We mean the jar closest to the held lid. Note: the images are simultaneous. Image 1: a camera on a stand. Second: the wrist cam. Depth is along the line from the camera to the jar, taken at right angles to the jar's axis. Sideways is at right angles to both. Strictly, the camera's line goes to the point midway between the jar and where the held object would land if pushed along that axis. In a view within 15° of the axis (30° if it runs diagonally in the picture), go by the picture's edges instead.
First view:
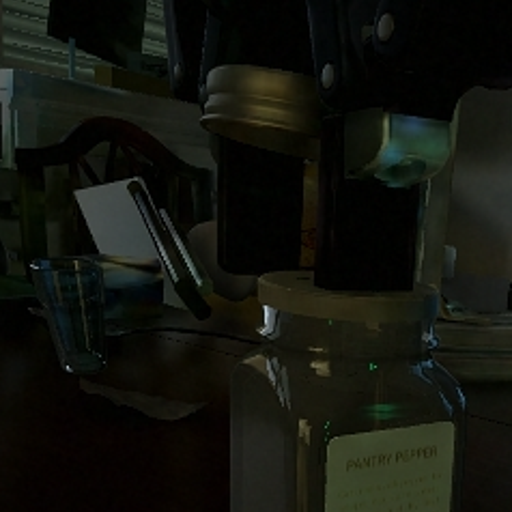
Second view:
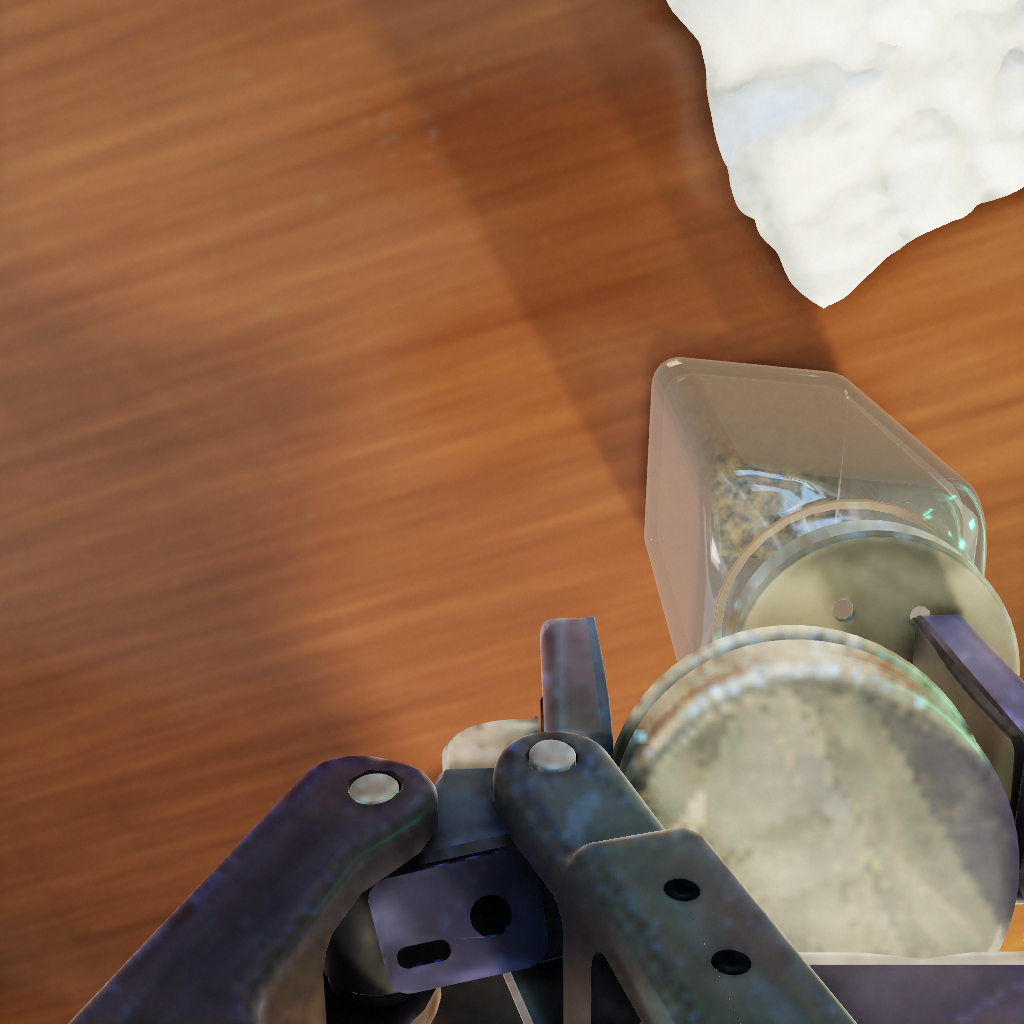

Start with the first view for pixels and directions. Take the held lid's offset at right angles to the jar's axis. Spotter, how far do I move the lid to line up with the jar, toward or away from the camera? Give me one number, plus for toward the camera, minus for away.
+12.4 mm
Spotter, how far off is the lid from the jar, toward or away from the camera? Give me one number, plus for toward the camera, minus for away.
-12.4 mm
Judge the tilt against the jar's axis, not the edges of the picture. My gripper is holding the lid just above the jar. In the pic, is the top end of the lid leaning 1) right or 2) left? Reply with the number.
1
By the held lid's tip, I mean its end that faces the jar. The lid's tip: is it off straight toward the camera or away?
Toward, by 4°.
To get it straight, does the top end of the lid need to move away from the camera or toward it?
Toward
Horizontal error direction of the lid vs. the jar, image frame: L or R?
L
